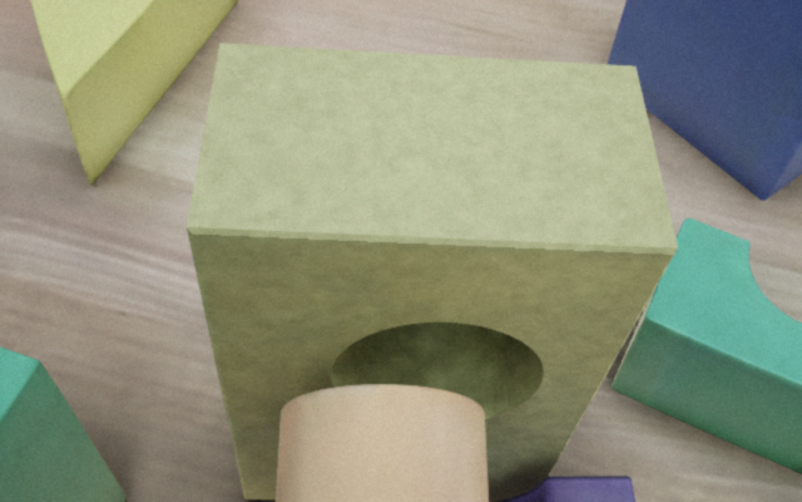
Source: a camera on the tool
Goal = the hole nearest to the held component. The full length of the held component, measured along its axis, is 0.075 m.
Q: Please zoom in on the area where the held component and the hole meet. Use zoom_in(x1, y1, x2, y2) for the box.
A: zoom_in(210, 12, 700, 502)
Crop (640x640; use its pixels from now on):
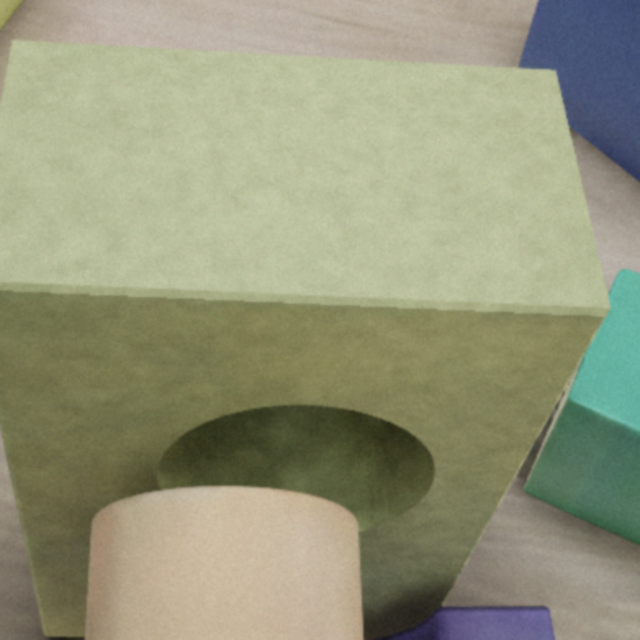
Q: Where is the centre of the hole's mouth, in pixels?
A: (294, 479)
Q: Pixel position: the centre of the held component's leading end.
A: (224, 522)
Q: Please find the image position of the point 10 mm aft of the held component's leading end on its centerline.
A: (223, 592)
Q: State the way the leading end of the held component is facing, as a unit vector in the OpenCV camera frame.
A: [0.01, -0.91, 0.42]
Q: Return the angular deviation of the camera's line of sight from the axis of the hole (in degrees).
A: 63
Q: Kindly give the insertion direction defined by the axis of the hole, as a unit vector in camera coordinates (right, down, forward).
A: [0.00, -0.81, 0.58]
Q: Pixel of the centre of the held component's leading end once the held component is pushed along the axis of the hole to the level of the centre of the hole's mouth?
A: (224, 479)
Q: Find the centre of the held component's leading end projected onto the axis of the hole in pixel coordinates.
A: (295, 523)
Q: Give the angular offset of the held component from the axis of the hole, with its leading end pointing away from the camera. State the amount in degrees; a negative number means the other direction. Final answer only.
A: -11
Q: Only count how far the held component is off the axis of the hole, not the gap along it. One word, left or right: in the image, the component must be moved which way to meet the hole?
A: right
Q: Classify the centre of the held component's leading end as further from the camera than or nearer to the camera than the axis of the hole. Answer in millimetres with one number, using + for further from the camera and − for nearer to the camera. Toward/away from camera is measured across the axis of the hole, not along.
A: 0
